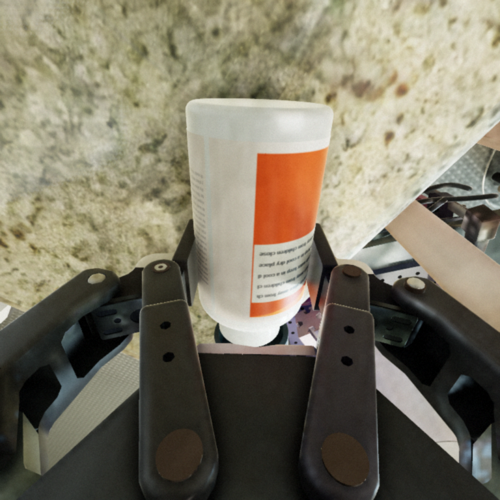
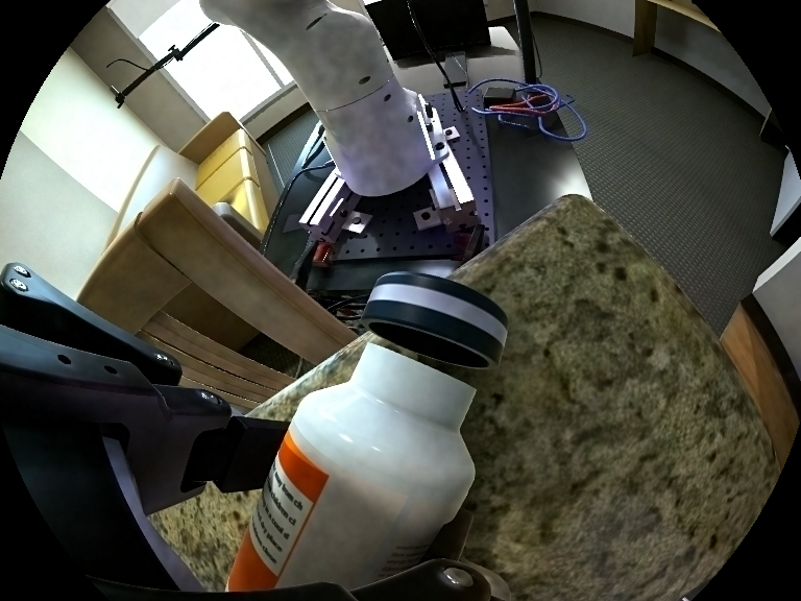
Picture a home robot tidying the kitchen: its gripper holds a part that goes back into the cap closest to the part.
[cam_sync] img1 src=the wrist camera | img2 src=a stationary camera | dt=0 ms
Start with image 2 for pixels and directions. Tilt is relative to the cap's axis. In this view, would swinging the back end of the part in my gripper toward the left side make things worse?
Yes
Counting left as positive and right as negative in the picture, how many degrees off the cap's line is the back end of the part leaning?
4.7°
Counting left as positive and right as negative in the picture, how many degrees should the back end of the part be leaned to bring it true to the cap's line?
-4.7°
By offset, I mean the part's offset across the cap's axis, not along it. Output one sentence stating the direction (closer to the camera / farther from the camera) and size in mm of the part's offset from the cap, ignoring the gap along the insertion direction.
The part is 1.1 mm closer to the camera.
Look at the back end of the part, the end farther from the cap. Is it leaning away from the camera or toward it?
Away
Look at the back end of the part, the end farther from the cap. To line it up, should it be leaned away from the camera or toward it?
Toward it
